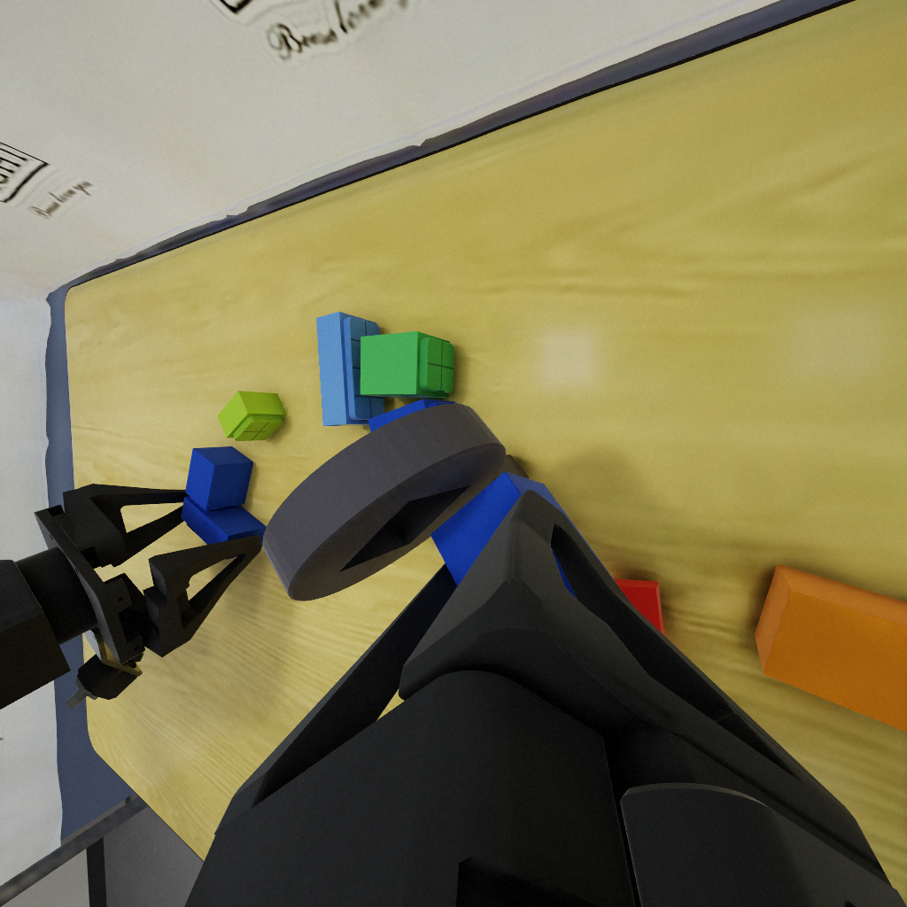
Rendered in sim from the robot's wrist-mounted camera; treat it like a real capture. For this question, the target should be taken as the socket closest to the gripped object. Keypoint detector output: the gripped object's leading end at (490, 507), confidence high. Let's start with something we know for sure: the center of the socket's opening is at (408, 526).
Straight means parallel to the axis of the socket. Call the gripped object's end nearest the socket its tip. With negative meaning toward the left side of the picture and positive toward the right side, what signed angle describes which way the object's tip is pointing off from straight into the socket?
+5.8°
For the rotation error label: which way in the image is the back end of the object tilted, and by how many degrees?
Left, 5.8°
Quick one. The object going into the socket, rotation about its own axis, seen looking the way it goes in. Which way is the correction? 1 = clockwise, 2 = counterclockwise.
2
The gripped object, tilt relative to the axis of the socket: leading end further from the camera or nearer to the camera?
Further
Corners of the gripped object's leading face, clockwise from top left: (429, 534), (504, 471), (544, 483), (479, 535)
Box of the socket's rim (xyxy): [338, 484, 471, 572]
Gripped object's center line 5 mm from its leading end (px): (498, 520)
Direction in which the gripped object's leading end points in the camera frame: [-0.47, -0.75, 0.46]
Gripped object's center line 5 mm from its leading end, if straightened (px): (499, 519)
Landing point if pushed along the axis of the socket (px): (470, 481)
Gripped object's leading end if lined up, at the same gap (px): (427, 553)
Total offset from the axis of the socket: 25.4 mm
